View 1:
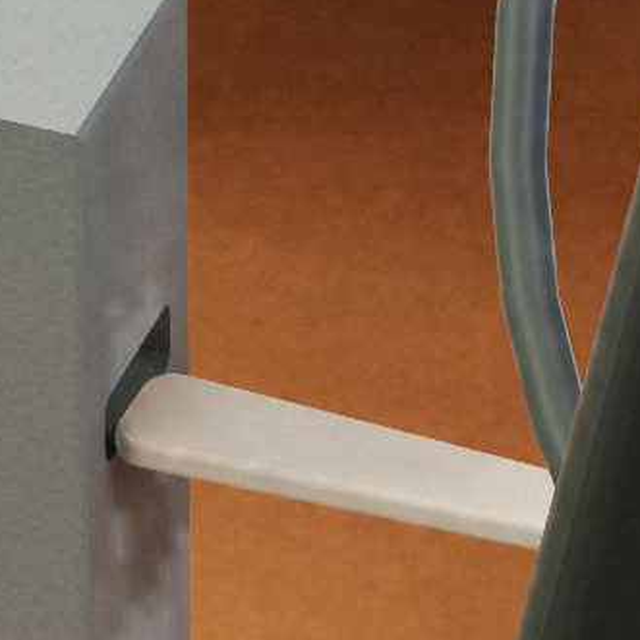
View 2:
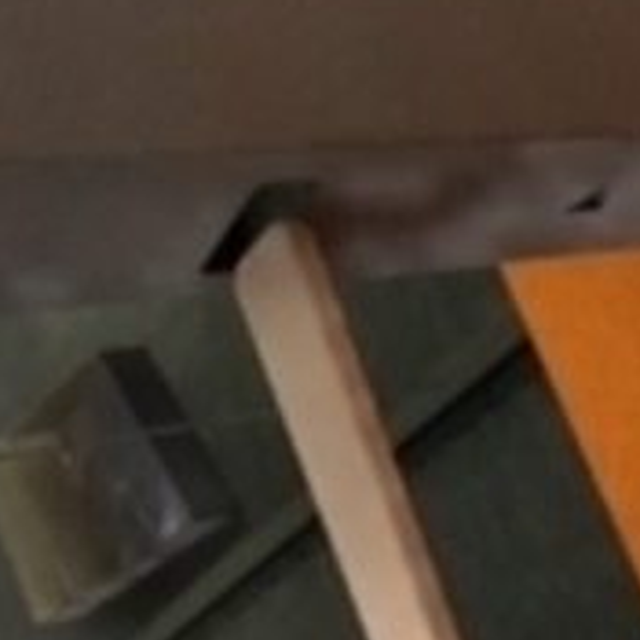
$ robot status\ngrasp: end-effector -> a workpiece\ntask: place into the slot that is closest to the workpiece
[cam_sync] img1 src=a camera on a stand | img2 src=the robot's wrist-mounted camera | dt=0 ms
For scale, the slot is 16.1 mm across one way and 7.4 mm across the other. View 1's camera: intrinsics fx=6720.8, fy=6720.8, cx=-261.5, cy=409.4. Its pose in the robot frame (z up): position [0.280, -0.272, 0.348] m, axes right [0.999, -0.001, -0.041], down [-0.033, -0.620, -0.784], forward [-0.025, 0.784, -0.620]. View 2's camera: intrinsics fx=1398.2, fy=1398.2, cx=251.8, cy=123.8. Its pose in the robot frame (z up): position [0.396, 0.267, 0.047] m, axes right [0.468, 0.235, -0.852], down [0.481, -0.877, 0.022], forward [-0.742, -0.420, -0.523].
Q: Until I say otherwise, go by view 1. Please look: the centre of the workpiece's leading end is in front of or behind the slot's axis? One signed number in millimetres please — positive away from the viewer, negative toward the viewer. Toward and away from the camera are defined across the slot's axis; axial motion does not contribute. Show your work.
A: View 1: leading end at (130, 413), slot at (137, 383)
View 2: leading end at (264, 241), slot at (258, 228)
Let g be the gap along the axis, d the offset away from view 1's camera, and s the offset downward in view 1
s ≈ 2.8 mm
In view 1 it looks 0.0 mm out along the axis: 0.96 g + 0.29 d = 0.0
In view 2 it looks 0.1 mm across the axis (right is positive): 0.97 d + 0.24 s = 0.1
Solving: g = 0.2 mm, d = -0.6 mm
Final answer: -0.6

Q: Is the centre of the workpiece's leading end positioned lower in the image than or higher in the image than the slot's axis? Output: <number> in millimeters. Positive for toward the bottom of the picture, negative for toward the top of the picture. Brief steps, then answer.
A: Leading end at (130, 413), slot at (137, 383)
Gap along the axis ≈ 0.1 mm
Pushed straight in, it lands at (128, 412)
Its miss has a component of 31.1 px toward the bottom of the picture
Scale that way ≈ 11.17 px/mm
Offset = 31.1 / 11.17 = 2.8 mm
Final answer: 2.8

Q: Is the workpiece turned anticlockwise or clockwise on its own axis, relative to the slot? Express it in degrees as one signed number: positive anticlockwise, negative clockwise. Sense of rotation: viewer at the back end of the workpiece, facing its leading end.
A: -3
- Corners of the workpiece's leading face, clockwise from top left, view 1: (153, 366), (153, 394), (107, 459), (107, 432)
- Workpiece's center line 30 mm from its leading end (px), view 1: (446, 487)
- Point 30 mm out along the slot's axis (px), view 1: (456, 457)
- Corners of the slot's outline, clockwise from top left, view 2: (259, 182), (325, 178), (258, 269), (195, 275)
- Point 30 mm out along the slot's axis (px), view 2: (374, 516)
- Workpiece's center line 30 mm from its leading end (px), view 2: (372, 528)
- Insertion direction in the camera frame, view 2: [-0.33, -0.79, 0.51]
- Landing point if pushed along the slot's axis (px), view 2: (264, 240)
